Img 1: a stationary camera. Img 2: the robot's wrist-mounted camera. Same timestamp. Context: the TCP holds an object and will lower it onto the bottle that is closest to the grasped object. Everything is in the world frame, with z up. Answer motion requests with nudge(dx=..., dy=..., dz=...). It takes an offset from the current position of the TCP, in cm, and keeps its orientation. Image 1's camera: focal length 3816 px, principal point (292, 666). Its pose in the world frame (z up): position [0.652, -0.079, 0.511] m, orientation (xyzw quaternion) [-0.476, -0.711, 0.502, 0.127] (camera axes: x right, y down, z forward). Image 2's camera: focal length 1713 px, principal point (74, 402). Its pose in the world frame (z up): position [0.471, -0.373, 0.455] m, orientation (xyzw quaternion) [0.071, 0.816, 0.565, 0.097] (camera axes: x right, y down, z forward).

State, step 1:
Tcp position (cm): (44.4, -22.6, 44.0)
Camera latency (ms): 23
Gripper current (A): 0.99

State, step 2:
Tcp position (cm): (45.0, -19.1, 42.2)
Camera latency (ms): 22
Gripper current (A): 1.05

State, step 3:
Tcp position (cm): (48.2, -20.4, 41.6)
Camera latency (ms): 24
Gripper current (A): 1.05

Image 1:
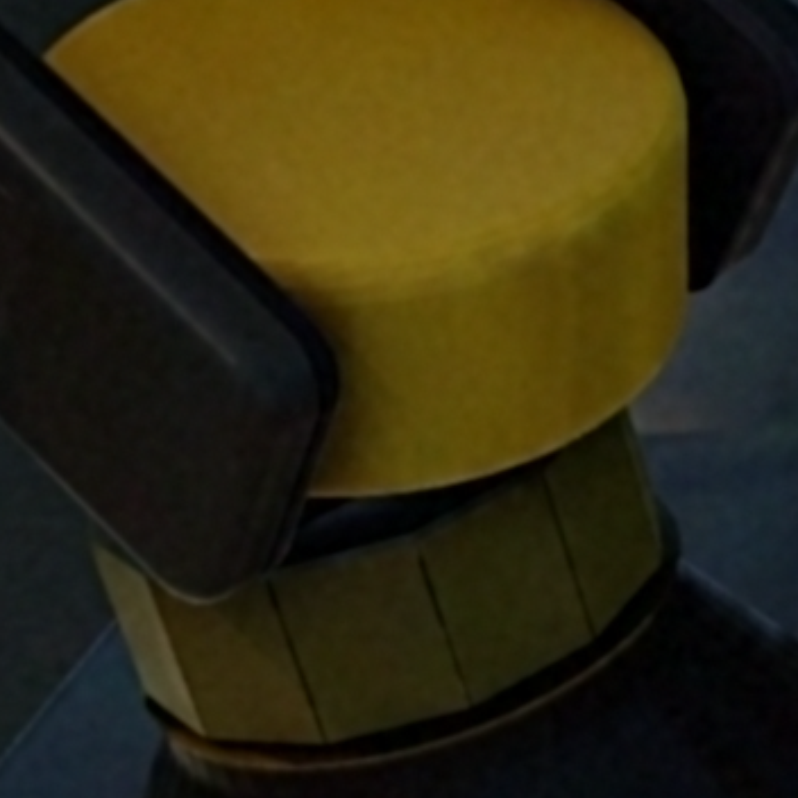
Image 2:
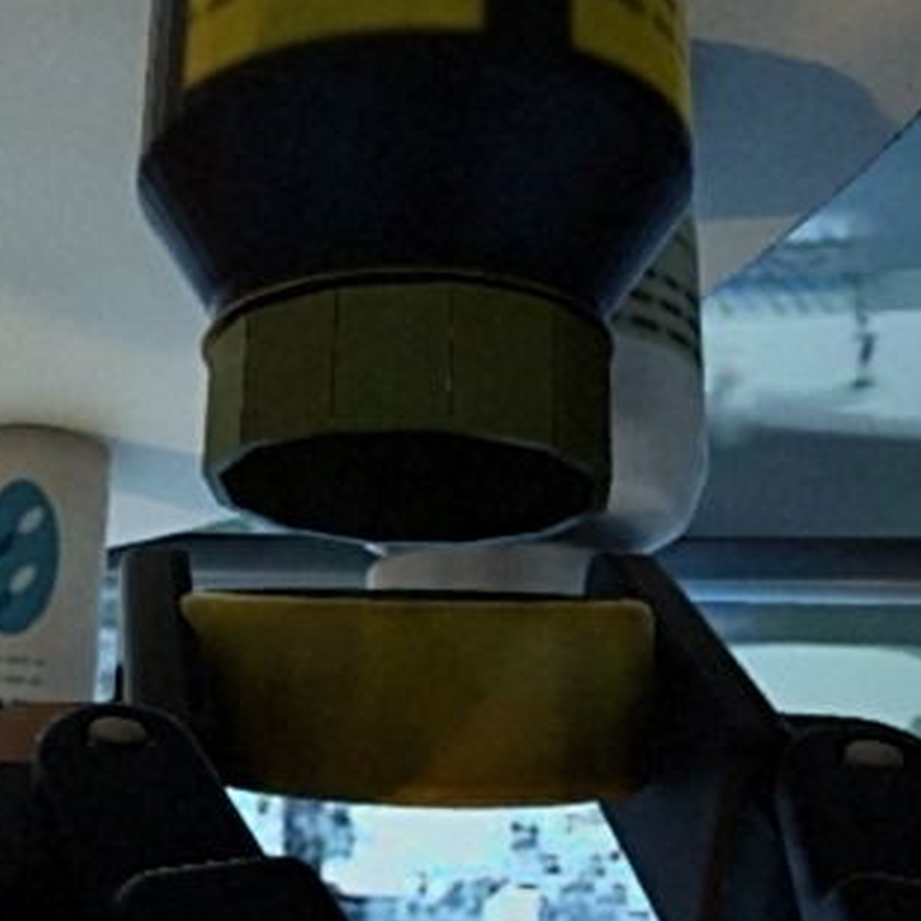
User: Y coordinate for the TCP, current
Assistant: -20.4 cm
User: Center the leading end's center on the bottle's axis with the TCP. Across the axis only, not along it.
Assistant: nudge(dx=0.0, dy=-0.4, dz=0.0)
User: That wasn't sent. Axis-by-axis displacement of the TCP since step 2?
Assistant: (3.2, -1.3, -0.6)
